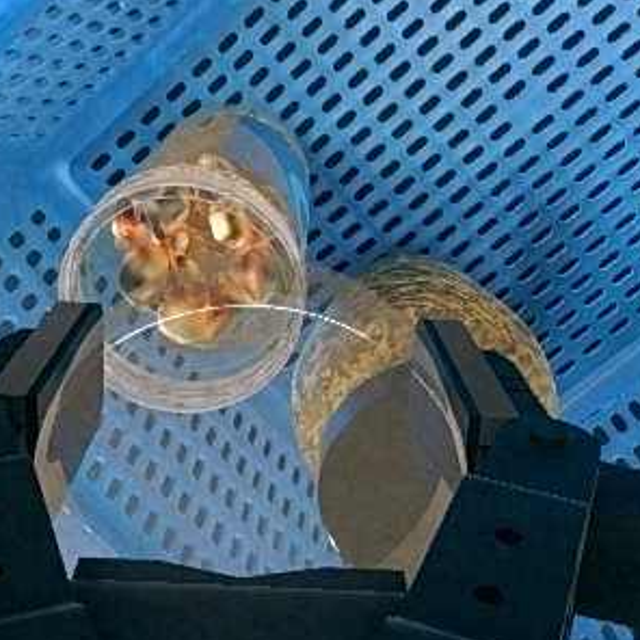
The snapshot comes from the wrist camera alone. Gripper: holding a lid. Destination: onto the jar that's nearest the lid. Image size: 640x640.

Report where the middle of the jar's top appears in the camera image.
(180, 301)
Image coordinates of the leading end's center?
(253, 439)
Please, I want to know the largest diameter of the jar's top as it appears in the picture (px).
251 px
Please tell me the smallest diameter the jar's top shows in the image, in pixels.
231 px
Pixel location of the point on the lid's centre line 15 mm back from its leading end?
(250, 500)
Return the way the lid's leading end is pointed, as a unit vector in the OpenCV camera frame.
[-0.01, -0.30, 0.95]
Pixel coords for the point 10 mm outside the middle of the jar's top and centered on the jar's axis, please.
(173, 318)
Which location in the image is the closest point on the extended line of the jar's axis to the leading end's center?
(99, 490)
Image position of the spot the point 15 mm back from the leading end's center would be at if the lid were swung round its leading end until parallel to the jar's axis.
(244, 499)
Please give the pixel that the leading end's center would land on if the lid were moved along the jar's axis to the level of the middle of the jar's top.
(280, 266)
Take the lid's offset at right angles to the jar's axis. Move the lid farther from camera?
Yes
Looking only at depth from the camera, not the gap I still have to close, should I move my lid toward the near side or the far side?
Toward the far side.
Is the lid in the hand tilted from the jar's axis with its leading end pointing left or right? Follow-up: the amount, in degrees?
Left, 3°
